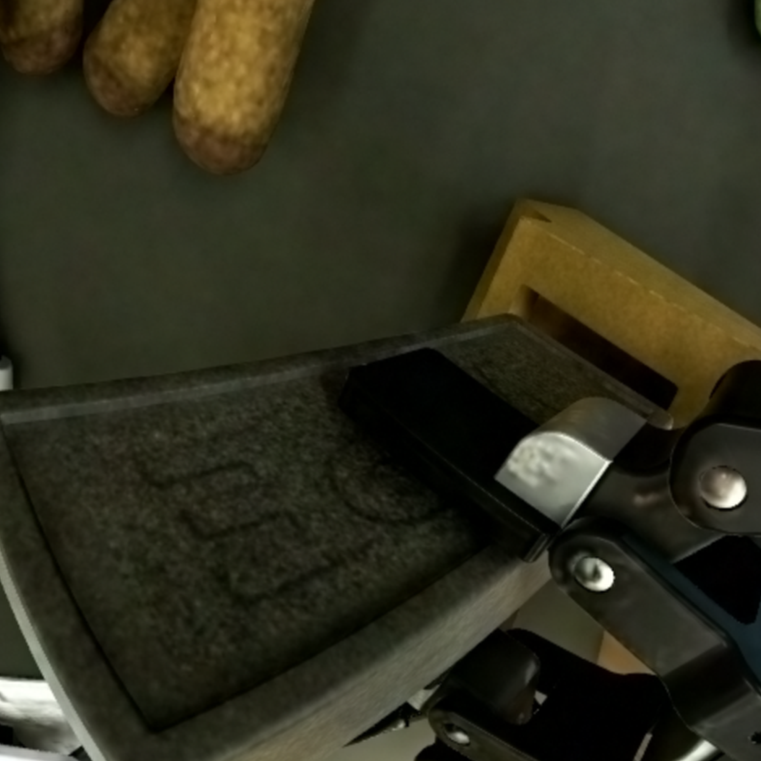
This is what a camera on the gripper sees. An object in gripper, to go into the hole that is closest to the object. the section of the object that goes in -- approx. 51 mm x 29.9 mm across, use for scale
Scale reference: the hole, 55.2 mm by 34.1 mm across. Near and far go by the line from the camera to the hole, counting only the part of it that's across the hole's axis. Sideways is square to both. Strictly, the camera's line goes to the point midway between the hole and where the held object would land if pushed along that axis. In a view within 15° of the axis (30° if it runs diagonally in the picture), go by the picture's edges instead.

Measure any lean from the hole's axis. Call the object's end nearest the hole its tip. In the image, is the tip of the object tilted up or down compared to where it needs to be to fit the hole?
up
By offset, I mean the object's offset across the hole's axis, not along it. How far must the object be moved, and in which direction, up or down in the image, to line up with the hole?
6.0 mm up
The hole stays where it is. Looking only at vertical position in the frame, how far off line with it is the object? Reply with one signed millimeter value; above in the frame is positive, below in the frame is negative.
-6.0 mm
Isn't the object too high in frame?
No
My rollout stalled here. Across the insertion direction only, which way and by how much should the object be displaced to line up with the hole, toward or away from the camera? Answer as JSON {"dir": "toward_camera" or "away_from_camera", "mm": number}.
{"dir": "away_from_camera", "mm": 4.1}
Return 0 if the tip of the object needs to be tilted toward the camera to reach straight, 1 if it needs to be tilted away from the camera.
0
